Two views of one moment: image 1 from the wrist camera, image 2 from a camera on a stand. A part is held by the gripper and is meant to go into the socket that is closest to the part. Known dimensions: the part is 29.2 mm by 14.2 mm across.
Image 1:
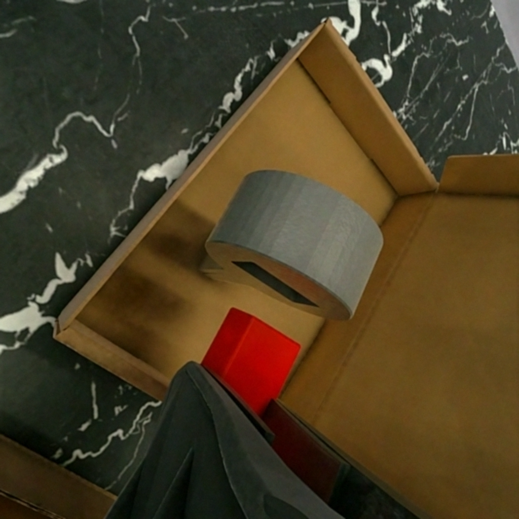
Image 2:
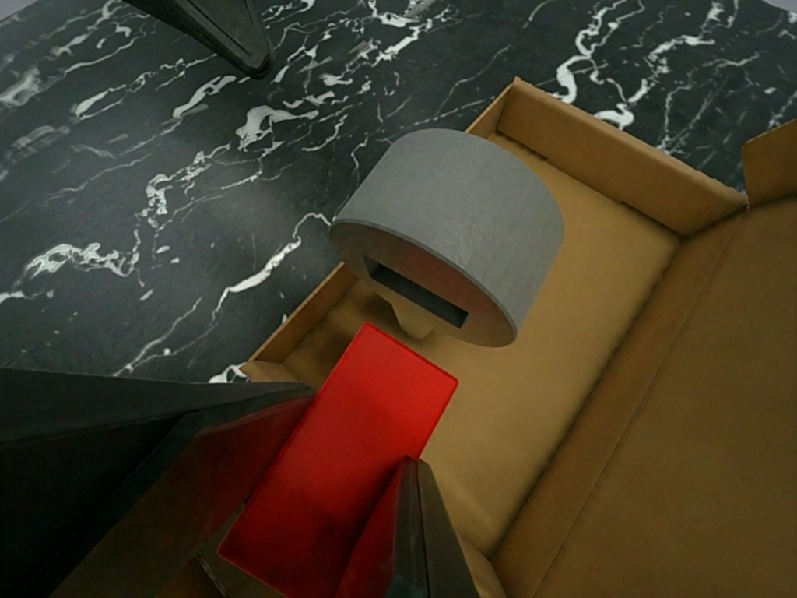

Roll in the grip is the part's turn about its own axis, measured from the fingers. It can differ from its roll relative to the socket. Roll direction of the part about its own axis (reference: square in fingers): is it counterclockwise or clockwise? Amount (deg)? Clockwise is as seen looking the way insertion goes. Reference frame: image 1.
clockwise, 11.3 degrees
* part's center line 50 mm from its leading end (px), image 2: [302, 529]
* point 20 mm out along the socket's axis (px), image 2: [376, 354]
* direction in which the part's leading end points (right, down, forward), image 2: [0.52, -0.82, 0.21]
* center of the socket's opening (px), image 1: [275, 284]
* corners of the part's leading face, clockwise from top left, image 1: [230, 305], [254, 315], [303, 345], [278, 334]
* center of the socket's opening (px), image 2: [414, 293]
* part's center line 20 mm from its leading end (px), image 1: [242, 376]

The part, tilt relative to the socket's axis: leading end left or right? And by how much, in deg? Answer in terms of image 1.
right, 0.9 degrees

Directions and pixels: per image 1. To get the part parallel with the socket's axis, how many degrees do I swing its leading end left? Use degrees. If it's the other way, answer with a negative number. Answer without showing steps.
0.9

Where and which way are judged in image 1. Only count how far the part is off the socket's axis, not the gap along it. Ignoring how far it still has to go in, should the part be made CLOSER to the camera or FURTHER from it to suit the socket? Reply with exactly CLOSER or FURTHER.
CLOSER

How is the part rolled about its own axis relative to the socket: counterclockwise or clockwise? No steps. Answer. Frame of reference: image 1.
clockwise
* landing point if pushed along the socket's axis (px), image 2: [434, 308]
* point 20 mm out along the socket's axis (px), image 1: [250, 334]
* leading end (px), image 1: [267, 326]
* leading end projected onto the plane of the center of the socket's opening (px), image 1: [284, 292]
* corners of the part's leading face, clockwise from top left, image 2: [365, 319], [462, 381], [445, 375], [365, 324]
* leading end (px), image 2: [409, 350]
